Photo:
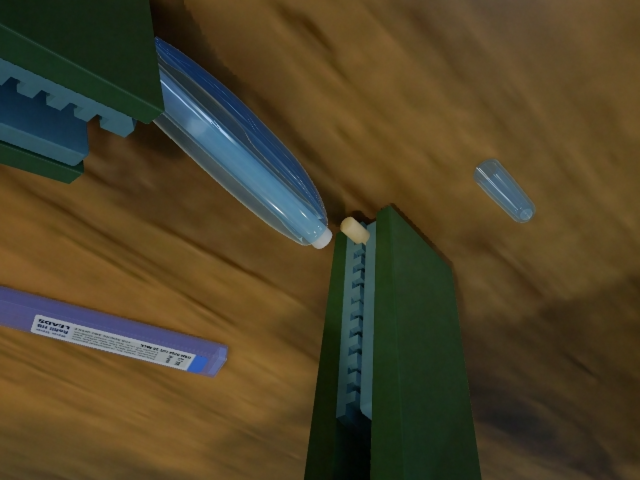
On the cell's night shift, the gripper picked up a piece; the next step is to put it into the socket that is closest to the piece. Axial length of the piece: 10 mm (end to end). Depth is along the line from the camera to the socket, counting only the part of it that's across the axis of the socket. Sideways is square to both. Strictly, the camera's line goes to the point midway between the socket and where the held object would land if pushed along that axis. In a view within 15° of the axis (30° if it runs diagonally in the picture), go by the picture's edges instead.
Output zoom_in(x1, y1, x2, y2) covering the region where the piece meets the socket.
zoom_in(280, 160, 410, 290)
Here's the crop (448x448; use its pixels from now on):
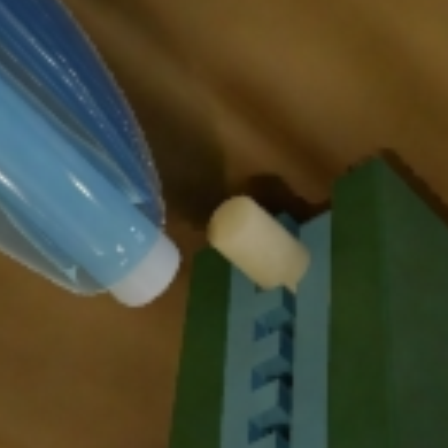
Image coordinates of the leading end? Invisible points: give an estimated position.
[227, 218]
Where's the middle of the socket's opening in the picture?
[150, 275]
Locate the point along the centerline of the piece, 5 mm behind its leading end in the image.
[279, 263]
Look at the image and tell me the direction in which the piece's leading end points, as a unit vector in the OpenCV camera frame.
[-0.64, -0.52, -0.57]
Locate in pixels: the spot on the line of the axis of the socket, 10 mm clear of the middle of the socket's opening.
[263, 378]
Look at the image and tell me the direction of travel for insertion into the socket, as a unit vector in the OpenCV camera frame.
[-0.64, -0.58, -0.50]
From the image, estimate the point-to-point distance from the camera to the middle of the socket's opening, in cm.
13.9 cm
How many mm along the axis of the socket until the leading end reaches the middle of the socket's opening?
5.7 mm
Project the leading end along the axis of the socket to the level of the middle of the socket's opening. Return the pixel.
[165, 159]
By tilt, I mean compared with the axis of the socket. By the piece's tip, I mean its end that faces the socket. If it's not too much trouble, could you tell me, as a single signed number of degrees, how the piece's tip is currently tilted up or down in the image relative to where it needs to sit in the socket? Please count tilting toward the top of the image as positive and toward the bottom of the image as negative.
-2°
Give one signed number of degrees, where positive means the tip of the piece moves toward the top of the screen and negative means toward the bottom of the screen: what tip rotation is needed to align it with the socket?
2
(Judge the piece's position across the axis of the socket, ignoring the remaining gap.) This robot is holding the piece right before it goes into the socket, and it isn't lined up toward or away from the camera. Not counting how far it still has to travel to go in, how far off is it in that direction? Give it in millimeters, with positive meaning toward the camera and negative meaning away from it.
-7.9 mm
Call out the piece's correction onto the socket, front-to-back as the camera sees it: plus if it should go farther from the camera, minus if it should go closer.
-7.9 mm
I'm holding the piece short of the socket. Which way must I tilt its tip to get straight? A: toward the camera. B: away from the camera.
B
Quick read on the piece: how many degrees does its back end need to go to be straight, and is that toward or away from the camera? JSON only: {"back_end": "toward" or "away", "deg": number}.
{"back_end": "toward", "deg": 5}
